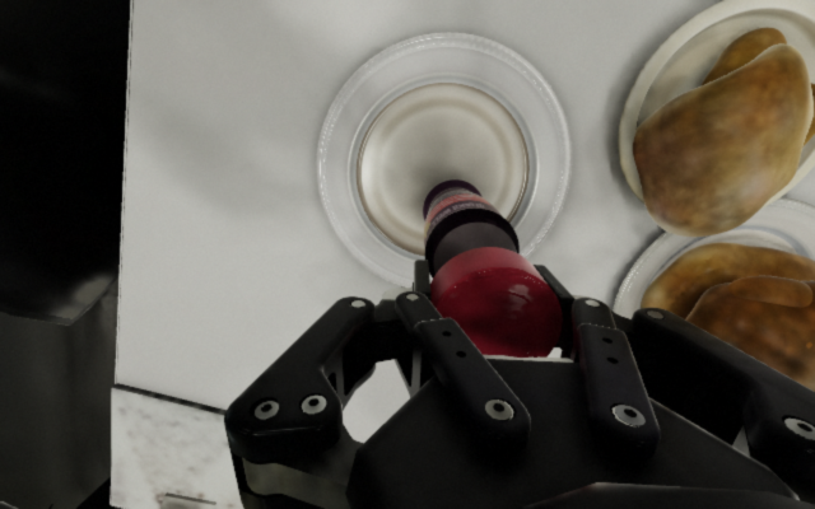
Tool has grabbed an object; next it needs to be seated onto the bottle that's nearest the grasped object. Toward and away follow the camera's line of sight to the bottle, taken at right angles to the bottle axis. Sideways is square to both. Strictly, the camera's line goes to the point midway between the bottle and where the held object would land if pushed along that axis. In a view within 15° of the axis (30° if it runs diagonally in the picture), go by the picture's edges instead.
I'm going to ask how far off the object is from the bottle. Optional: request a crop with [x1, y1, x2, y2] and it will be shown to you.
[390, 170, 580, 360]
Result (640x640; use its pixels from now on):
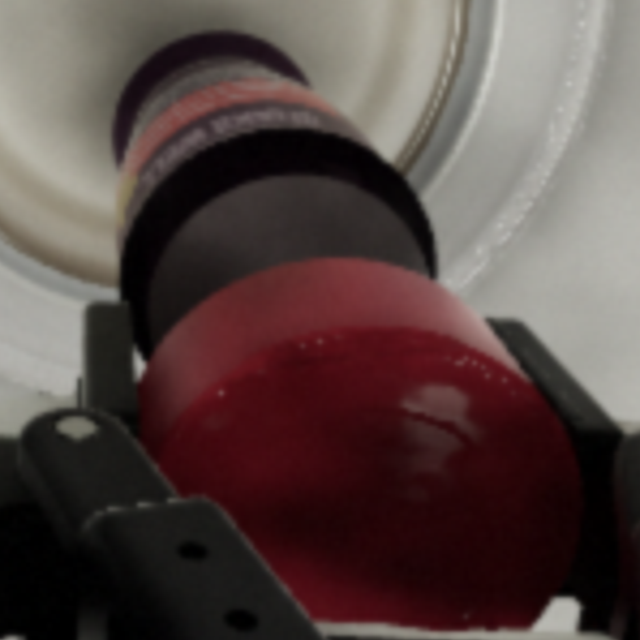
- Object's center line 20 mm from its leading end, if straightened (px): (354, 529)
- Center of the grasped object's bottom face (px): (320, 439)
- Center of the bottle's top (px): (288, 310)
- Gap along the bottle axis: 30.5 mm
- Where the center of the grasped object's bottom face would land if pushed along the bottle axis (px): (282, 340)
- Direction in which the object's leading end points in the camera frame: [0.02, -0.37, 0.93]
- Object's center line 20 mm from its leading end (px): (354, 528)
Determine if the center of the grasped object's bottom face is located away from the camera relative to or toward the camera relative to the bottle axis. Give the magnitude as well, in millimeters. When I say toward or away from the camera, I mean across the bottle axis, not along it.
Away, 4.4 mm
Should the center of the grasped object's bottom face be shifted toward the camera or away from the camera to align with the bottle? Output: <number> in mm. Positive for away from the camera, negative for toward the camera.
-4.4
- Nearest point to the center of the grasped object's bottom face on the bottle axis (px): (328, 404)
